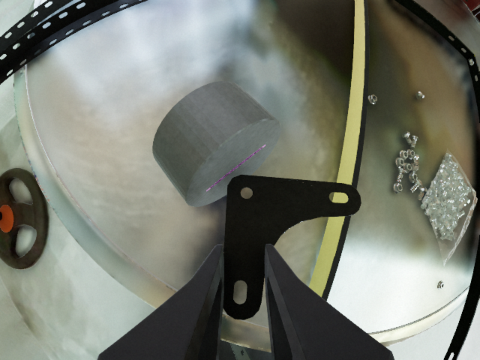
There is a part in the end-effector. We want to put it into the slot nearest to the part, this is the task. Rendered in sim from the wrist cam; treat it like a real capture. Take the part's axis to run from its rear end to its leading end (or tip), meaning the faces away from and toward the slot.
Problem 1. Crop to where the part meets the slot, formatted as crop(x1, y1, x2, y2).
crop(160, 140, 350, 330)
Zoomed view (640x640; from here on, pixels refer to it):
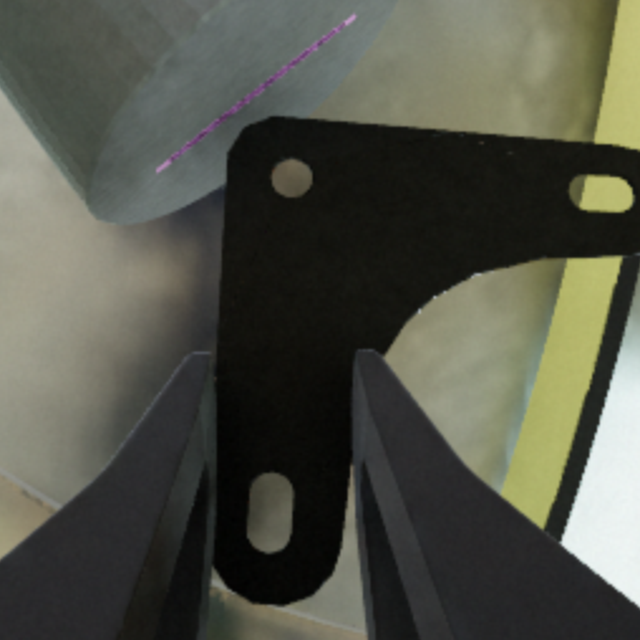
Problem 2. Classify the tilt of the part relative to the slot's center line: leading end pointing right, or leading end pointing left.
Left
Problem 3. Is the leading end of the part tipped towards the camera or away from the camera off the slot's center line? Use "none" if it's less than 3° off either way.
none
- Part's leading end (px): [244, 127]
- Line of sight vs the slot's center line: 71°
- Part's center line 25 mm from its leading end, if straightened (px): [347, 245]
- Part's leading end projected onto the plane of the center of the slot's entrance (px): [232, 114]
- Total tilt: 3°
